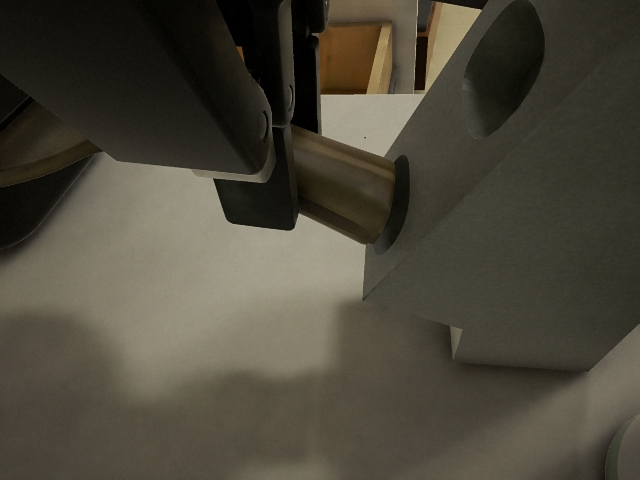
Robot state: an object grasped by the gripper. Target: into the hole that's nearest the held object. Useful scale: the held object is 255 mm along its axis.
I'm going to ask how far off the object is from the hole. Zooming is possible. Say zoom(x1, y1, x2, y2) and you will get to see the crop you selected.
zoom(290, 80, 470, 260)
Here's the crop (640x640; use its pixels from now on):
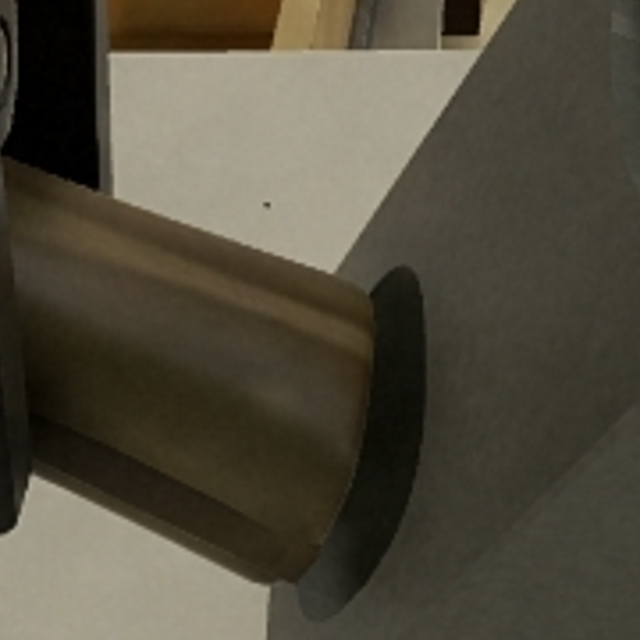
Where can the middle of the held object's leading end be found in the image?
(326, 439)
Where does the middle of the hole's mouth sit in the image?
(356, 441)
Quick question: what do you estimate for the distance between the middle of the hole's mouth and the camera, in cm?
14.6 cm
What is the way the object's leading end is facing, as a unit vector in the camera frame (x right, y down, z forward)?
[0.92, 0.35, 0.18]
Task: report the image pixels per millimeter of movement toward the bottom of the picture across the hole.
10.3
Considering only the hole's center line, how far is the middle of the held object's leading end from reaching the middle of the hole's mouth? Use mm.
4 mm
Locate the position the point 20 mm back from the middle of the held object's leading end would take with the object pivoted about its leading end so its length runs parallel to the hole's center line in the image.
(131, 373)
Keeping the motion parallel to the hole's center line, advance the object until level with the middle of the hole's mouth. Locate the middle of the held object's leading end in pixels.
(367, 453)
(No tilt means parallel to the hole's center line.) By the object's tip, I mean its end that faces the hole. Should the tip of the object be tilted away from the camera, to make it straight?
Yes
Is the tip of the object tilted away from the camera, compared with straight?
No
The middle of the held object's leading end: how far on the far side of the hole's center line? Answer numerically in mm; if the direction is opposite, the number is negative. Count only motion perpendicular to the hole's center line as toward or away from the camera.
-4
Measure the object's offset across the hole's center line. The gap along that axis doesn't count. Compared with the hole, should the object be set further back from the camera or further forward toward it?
Further back
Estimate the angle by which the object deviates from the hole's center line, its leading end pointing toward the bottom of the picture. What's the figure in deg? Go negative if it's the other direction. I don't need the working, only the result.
+3.6
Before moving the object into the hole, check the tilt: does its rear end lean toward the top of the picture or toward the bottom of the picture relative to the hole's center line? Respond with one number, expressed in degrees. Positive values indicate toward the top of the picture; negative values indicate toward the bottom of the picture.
+3.6
